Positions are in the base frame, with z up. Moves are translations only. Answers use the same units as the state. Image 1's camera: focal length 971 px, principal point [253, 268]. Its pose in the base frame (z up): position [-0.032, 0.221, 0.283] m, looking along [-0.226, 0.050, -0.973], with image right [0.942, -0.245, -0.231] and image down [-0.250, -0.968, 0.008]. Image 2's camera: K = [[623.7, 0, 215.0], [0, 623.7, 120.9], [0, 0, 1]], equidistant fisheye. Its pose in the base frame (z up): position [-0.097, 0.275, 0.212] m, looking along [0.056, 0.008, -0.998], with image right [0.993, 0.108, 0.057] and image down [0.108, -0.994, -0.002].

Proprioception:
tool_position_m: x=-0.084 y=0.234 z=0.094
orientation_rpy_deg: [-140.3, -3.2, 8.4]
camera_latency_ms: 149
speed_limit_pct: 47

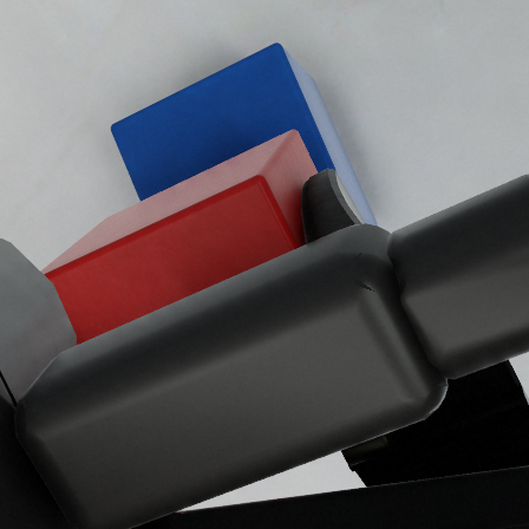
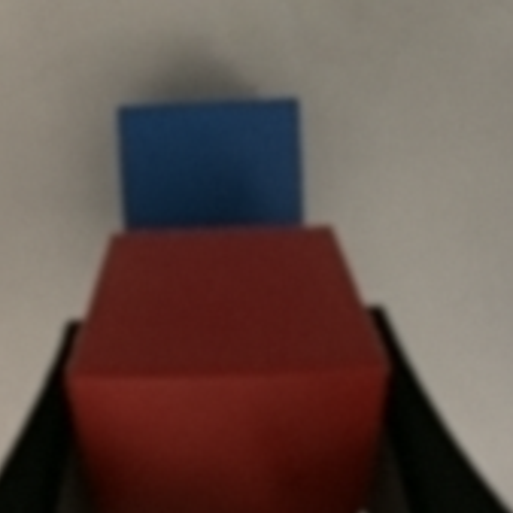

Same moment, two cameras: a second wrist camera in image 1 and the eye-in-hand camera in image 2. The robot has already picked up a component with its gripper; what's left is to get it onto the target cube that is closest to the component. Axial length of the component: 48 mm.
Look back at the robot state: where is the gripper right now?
x=-0.084 y=0.234 z=0.094
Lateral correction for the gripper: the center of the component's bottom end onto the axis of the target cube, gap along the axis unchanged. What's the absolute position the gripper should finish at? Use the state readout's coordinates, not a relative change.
x=-0.088 y=0.259 z=0.094
